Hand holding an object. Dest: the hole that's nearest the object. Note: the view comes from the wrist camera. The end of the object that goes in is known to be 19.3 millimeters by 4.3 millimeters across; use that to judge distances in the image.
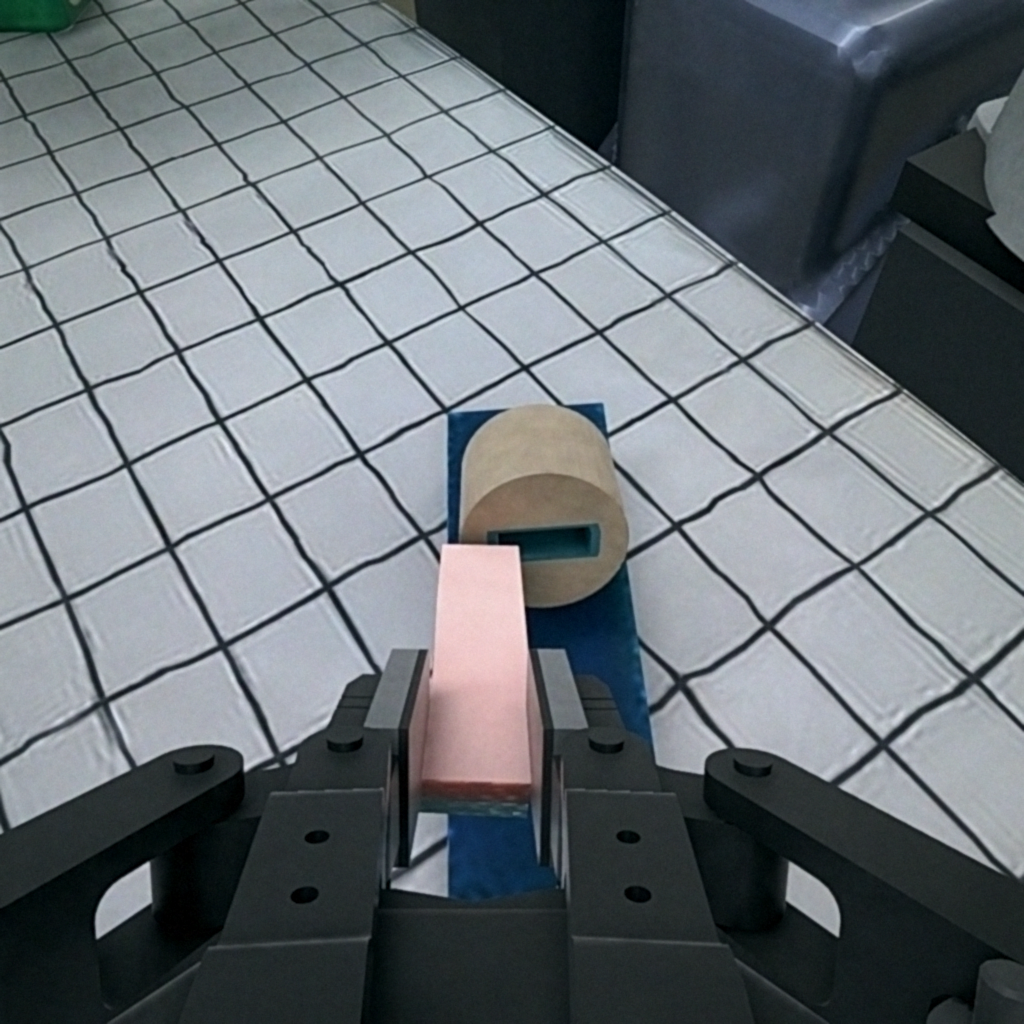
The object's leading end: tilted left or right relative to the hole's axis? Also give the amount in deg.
0°

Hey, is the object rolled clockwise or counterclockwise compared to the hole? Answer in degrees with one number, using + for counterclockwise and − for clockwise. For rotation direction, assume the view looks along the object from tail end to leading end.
-6

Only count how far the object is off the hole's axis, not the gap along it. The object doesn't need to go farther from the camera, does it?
Yes, it does.

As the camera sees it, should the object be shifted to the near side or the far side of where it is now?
the far side

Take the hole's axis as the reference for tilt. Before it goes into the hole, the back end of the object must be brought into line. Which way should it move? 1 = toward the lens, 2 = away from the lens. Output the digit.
2

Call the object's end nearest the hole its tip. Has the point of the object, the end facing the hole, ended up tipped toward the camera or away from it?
Away from it

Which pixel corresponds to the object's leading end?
[480, 550]

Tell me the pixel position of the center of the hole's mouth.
[544, 544]

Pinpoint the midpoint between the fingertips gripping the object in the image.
[477, 713]

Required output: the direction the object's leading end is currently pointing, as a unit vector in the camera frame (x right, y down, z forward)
[-0.02, -0.53, 0.85]

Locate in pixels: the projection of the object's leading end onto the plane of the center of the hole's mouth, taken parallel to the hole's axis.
[480, 542]

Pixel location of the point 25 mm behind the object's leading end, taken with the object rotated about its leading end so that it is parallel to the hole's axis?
[480, 619]

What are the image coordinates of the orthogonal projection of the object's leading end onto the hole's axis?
[545, 552]
